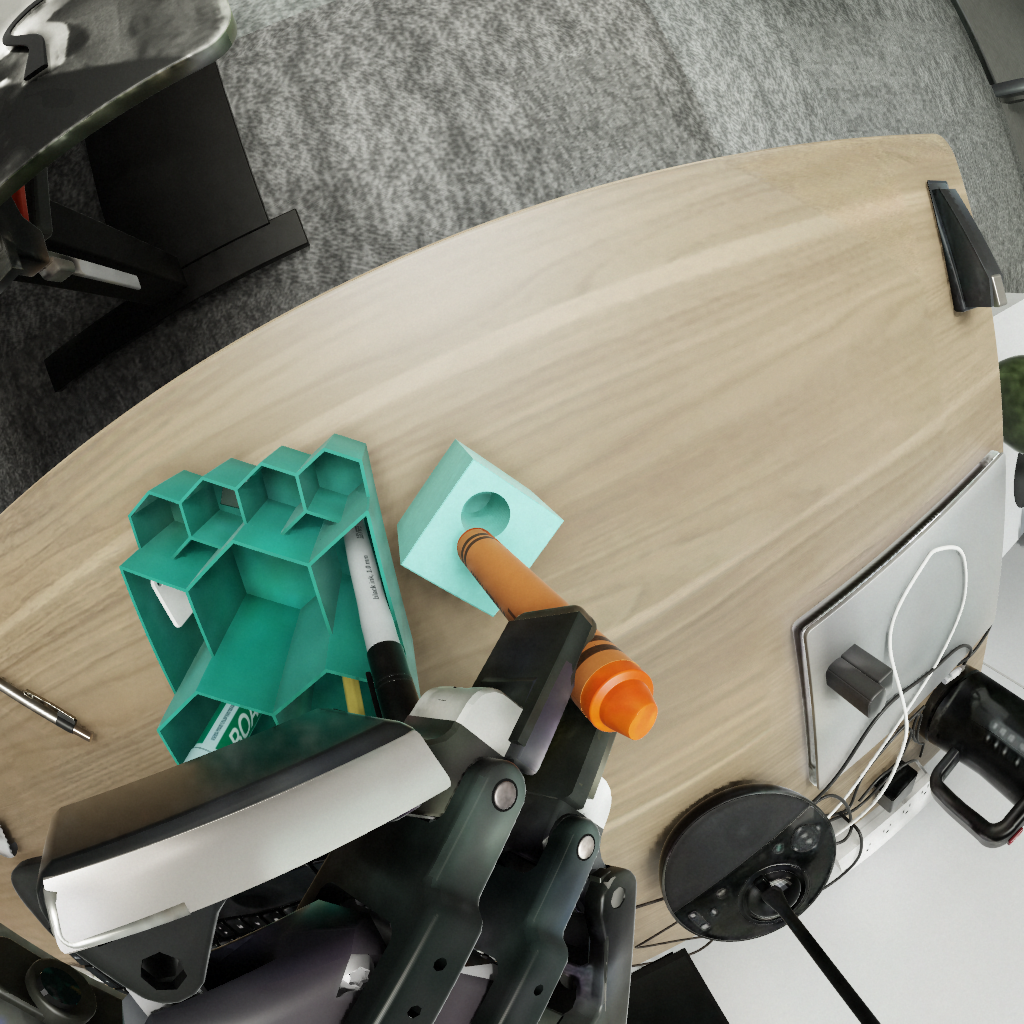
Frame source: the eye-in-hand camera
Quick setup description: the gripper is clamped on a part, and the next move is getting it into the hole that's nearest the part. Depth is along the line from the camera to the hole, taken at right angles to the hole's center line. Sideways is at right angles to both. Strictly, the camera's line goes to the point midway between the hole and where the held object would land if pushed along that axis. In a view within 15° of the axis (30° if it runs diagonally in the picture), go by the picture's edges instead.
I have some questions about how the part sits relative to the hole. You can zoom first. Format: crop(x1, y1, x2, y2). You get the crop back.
crop(380, 430, 580, 630)
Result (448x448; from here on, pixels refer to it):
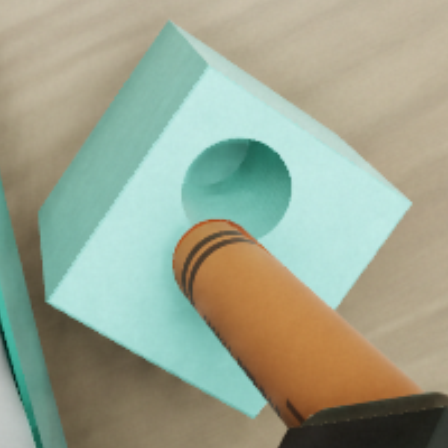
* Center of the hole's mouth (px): (237, 192)
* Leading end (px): (213, 259)
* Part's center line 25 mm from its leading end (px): (257, 307)
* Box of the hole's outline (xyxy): [181, 137, 291, 245]
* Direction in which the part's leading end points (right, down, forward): [-0.32, -0.22, 0.92]
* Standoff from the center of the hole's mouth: 8 mm
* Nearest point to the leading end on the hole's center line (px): (245, 205)
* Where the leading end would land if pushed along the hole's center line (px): (206, 244)

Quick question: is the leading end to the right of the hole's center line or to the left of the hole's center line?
Left

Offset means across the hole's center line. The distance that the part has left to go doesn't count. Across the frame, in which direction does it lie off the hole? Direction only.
left

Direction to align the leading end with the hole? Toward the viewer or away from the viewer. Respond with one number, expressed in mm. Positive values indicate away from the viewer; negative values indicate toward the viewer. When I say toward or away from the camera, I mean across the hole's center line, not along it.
-6

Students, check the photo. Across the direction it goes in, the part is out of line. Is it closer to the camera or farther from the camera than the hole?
Farther

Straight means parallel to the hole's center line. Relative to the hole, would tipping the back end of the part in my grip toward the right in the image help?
No

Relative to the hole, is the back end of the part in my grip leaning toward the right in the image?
Yes
